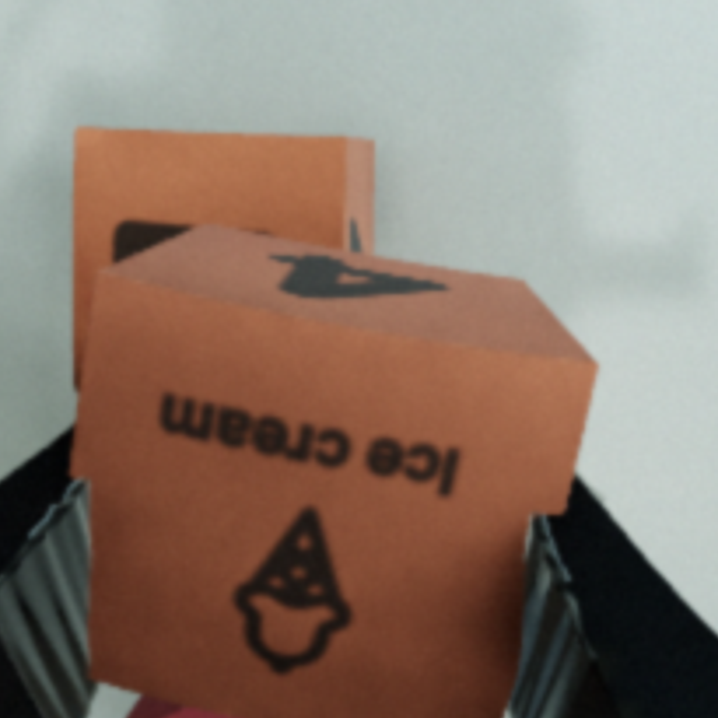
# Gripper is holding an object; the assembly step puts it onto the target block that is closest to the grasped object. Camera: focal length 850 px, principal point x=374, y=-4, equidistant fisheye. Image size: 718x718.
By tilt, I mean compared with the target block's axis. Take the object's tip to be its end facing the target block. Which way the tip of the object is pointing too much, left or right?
It points too much to the left.

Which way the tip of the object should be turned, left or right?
It should be turned to the right.

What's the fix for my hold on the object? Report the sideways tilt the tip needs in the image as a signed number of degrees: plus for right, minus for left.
4.3°

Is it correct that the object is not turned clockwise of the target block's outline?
No

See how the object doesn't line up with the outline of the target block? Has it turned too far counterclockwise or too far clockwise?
clockwise

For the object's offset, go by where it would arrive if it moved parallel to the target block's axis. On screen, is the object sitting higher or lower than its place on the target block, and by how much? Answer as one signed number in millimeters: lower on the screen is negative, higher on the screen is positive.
-18.2 mm

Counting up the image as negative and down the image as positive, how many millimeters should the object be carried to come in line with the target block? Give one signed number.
-18.2 mm

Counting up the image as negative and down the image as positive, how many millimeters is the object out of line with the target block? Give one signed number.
+18.2 mm

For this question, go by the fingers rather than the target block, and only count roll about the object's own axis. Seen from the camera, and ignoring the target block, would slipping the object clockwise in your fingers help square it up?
No

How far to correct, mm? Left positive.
25.1 mm
